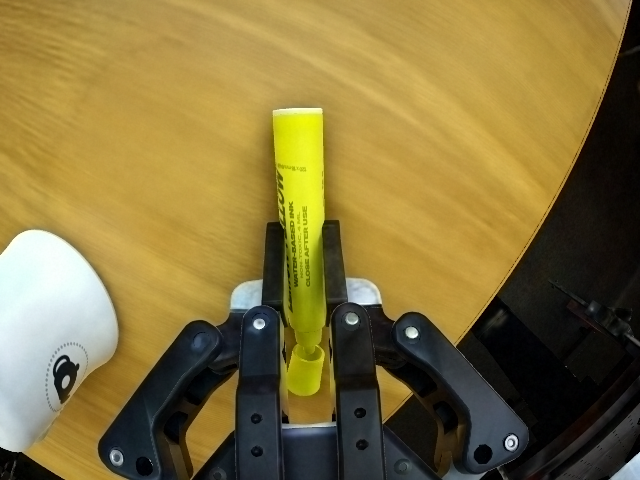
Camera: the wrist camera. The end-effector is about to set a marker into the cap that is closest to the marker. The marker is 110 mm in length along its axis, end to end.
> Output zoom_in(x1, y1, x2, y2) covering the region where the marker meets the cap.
zoom_in(250, 300, 350, 400)
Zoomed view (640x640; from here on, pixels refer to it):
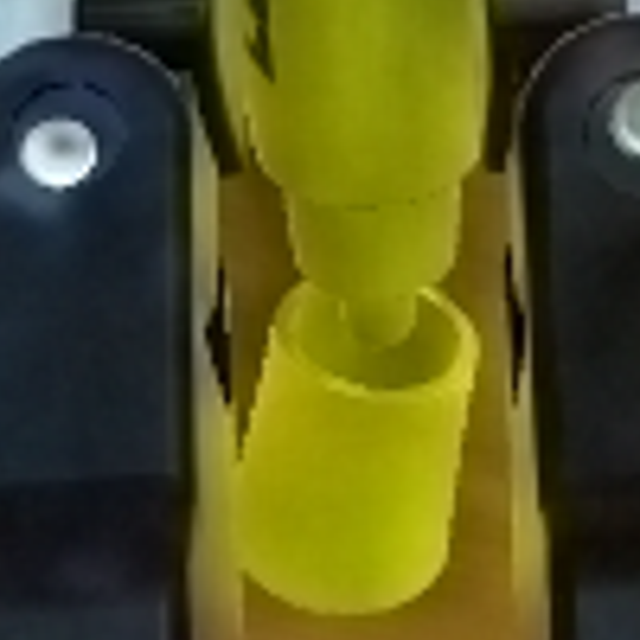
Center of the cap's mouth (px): (376, 333)
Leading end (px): (381, 344)
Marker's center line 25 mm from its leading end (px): (365, 74)
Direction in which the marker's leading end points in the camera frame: [0.03, 0.94, 0.35]
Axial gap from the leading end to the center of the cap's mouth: 0.4 mm
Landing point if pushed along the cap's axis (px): (380, 348)
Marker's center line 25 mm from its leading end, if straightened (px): (436, 76)
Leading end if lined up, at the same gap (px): (377, 329)
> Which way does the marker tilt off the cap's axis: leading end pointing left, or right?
Right
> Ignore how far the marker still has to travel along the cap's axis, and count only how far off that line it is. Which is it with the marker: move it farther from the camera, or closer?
Move it farther from the camera, 1.7 mm.
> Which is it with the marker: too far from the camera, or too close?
Too close to the camera, 1.7 mm.
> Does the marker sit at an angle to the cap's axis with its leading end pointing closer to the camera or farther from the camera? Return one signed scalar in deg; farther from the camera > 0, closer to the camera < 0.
2
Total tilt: 12°
